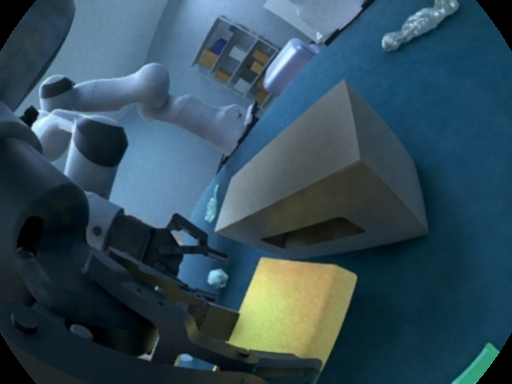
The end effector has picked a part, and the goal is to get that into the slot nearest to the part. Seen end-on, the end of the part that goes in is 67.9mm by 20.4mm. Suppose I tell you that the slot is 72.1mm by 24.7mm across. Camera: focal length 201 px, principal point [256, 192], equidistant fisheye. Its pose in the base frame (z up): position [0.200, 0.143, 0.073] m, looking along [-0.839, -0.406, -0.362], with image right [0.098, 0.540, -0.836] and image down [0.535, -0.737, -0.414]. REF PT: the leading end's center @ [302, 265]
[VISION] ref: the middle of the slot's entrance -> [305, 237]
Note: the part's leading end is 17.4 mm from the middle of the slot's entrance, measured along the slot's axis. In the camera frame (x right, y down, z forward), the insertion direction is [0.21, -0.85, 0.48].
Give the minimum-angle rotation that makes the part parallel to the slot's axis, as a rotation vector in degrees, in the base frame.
[3, 4, 8]
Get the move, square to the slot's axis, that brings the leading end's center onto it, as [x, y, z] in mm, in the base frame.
[-0.1, -0.1, 0.1]
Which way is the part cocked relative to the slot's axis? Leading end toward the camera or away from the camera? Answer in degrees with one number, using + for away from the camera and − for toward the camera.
-3
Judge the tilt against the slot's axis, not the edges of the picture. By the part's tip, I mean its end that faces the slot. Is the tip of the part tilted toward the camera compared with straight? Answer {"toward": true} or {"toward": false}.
{"toward": true}
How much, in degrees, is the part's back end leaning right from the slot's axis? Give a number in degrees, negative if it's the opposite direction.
-9
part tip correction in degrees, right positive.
-9
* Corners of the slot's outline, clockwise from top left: [258, 239], [340, 215], [367, 231], [284, 249]
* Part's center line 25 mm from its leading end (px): [287, 305]
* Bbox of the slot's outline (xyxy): [258, 215, 367, 249]
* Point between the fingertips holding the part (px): [271, 349]
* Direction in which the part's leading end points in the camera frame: [0.35, -0.85, 0.40]
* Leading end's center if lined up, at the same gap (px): [301, 265]
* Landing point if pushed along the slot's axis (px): [306, 237]
